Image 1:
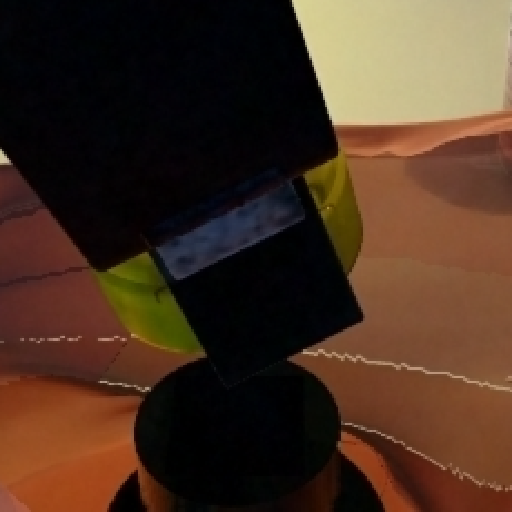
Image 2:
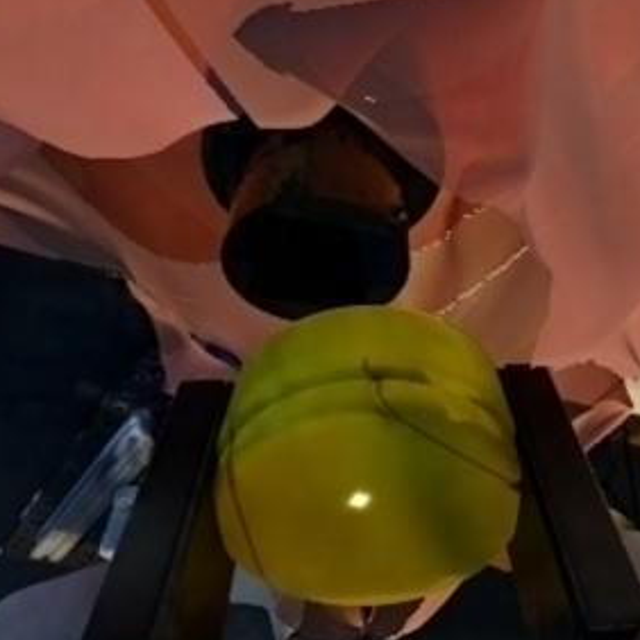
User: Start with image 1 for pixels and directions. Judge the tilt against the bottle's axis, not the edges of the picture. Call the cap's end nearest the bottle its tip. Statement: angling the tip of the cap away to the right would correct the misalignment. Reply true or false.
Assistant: false

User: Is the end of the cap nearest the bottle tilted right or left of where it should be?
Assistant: right

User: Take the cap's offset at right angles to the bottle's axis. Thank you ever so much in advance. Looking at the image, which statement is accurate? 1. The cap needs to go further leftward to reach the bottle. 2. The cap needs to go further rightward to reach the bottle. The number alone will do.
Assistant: 1

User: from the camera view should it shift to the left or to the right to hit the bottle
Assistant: to the left

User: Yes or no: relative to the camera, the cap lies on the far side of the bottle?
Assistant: Yes

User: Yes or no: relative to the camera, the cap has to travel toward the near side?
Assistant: Yes

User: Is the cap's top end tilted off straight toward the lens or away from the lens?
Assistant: Toward the lens, 2.5 degrees.

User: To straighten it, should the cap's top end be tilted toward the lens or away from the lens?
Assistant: Away from the lens, 2.5 degrees.
